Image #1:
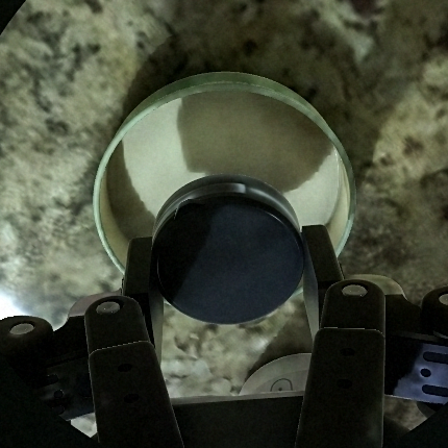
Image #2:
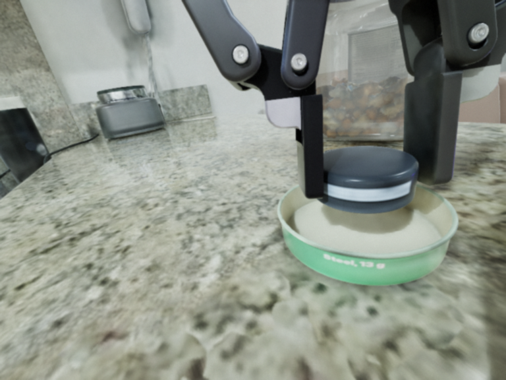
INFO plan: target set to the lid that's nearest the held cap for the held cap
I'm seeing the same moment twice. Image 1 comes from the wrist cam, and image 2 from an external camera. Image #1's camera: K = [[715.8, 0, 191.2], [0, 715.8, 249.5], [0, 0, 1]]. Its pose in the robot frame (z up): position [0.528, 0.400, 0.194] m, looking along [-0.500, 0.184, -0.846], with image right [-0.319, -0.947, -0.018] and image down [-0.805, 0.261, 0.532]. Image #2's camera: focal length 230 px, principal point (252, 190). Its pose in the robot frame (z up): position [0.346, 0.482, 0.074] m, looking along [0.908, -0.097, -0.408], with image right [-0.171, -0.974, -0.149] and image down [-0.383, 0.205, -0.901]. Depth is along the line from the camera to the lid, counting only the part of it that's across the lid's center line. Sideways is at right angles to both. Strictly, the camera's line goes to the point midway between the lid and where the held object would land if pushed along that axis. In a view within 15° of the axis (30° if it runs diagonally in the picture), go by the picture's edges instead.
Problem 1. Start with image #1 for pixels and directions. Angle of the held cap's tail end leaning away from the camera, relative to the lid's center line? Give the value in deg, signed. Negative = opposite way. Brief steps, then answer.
If it were straight, the held cap would be seen about 31° from end-on
It's seen about 32° from end-on
Its tail end leans 32 - 31 = 1° further from the camera, so its leading end points nearer to the camera
=> 1
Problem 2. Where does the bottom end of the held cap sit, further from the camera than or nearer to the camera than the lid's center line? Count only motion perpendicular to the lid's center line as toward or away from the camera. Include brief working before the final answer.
Image #1: leading end at (226, 238), lid at (223, 211)
Image #2: leading end at (359, 189), lid at (355, 202)
Let g be the gap along the axis, d the offset away from image #1's camera, and s the offset to the right in image #1
s ≈ 0.3 mm
In image #1 it looks 7.4 mm out along the axis: 0.49 g + 0.87 d = 7.4
In image #2 it looks 5.7 mm out along the axis: 0.88 g - 0.46 d + 0.14 s = 5.7
Solving: g = 8.4 mm, d = 3.8 mm
=> Further
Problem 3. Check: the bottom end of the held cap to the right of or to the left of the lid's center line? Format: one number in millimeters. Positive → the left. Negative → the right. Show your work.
Leading end at (226, 238), lid at (223, 211)
Gap along the axis ≈ 8.4 mm
Pushed straight in, it lands at (225, 222)
Its miss has a component of 0.9 px to the right
Scale that way ≈ 3.54 px/mm
Offset = 0.9 / 3.54 = 0.3 mm
=> -0.3
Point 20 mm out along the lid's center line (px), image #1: (225, 249)
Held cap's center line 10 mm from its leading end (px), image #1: (227, 258)
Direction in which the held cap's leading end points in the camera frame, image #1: [0.01, -0.55, 0.83]
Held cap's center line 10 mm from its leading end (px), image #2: (360, 168)
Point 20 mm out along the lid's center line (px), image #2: (356, 162)
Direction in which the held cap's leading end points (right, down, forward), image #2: [0.15, 0.89, 0.43]
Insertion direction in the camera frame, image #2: [0.15, 0.90, 0.41]
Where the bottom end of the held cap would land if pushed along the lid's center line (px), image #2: (358, 206)
